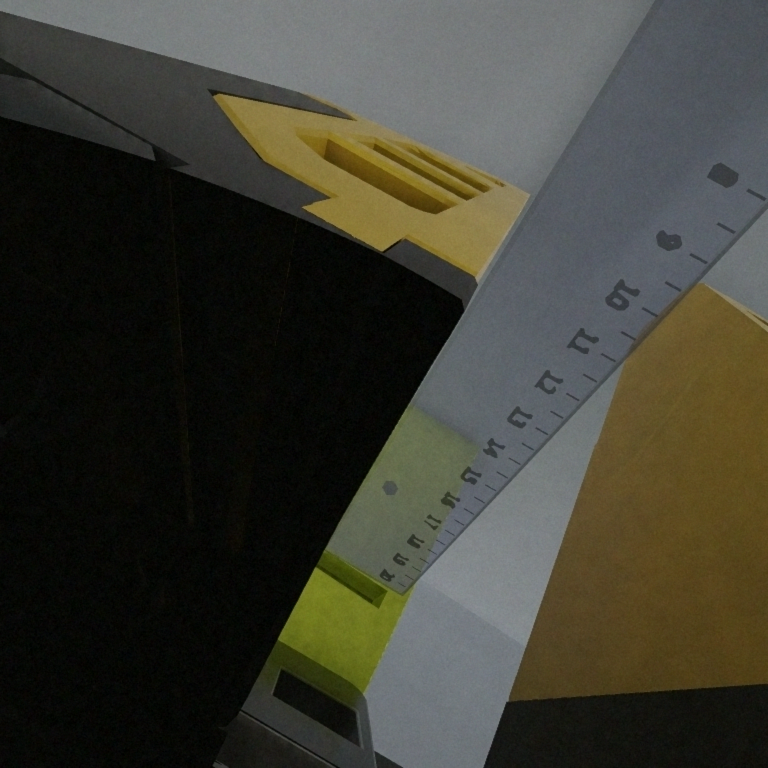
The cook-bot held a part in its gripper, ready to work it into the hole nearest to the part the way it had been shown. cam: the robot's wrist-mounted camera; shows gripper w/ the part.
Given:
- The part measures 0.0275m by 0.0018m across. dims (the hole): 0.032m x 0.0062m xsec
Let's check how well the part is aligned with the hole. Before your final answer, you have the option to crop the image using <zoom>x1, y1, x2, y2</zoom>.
<zoom>150, 368, 550, 768</zoom>
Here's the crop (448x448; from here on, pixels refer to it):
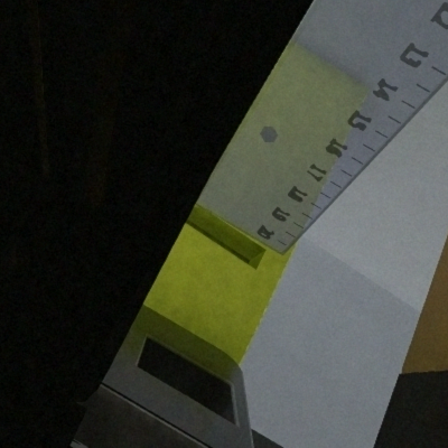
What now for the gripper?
Swing the part's back end 7.2° left and 14.3° down in the image, pivoting on its leading end. Turn it 2.9° clockwise, as seen from its back end. Shift the part 3.6 mm left and 2.3 mm up in the image. Then guide it straight in.
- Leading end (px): [238, 226]
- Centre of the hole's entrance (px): [214, 228]
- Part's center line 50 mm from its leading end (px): [322, 117]
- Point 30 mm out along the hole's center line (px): [237, 203]
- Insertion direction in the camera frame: [-0.26, 0.52, 0.81]
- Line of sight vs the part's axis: 32.8°
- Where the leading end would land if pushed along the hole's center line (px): [226, 237]
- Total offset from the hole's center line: 4.3 mm
